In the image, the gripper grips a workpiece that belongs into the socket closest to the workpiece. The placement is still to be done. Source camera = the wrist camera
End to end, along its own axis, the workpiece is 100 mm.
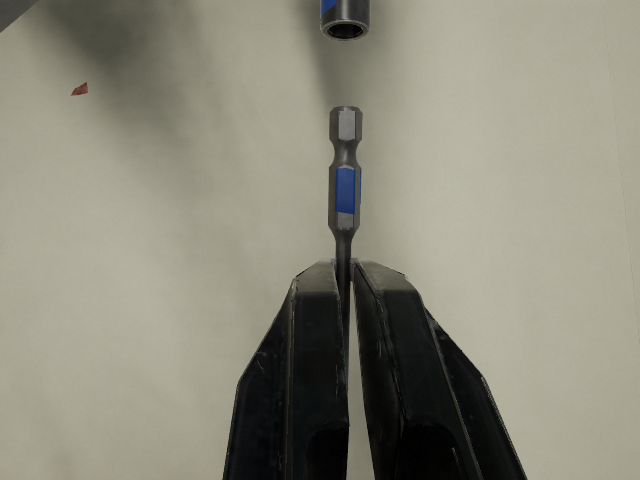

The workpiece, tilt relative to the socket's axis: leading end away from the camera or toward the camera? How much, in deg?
Toward, 7.6°
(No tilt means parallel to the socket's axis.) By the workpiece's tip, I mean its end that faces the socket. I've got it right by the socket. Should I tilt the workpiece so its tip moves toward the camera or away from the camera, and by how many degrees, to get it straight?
Tip away from the camera, 7.6°
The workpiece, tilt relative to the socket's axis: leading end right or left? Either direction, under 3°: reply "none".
none
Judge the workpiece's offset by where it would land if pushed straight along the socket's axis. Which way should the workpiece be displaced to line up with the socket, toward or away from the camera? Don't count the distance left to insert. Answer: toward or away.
toward
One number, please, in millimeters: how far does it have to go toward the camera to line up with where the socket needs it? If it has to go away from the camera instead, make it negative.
+2.8 mm
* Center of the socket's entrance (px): [345, 31]
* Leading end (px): [346, 107]
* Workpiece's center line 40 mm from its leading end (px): [342, 289]
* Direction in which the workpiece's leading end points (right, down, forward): [0.01, -0.99, -0.16]
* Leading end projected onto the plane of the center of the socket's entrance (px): [347, 36]
